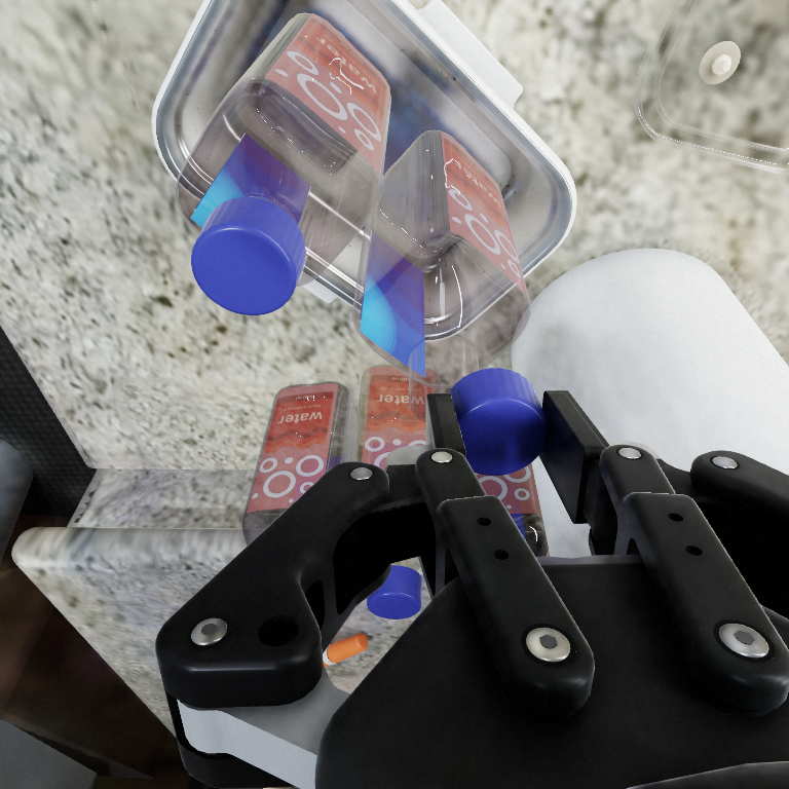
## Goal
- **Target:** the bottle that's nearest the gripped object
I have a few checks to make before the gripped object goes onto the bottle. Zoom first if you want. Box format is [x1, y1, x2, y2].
[350, 260, 650, 560]
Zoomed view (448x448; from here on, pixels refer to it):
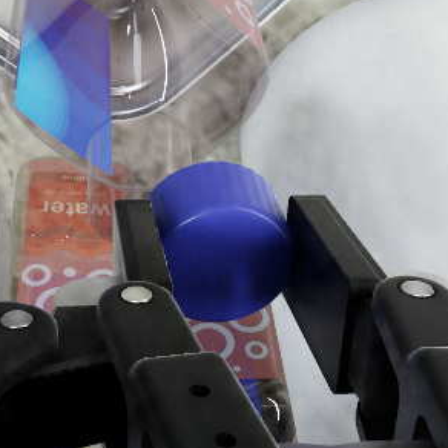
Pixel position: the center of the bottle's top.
(141, 210)
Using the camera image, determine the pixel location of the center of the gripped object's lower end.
(209, 222)
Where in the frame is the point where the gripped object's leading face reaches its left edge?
(138, 232)
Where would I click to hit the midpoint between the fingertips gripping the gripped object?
(217, 242)
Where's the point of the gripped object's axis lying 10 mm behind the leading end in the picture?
(216, 249)
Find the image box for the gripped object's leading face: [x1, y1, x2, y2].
[138, 161, 280, 279]
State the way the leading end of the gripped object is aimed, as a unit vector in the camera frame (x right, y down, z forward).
[-0.01, -0.54, 0.84]
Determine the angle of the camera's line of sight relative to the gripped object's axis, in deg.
35.3
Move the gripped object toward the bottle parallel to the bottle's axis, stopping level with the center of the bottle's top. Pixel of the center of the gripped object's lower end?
(204, 191)
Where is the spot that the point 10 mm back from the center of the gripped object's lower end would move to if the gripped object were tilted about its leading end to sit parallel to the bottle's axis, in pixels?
(213, 256)
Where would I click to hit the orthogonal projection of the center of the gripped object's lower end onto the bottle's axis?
(143, 242)
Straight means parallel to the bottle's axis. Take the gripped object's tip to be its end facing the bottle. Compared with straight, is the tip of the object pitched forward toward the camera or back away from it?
The tip is pitched back away from the camera.
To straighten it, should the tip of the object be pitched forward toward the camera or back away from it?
The tip should be pitched forward toward the camera.
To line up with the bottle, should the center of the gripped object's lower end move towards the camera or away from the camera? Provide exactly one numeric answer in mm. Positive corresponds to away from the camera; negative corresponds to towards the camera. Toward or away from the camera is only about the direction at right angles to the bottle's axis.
4
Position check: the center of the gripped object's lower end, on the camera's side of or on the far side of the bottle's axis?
camera's side
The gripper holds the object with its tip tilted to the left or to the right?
The tip is tilted to the left.
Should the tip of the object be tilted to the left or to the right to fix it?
The tip should be tilted to the right.
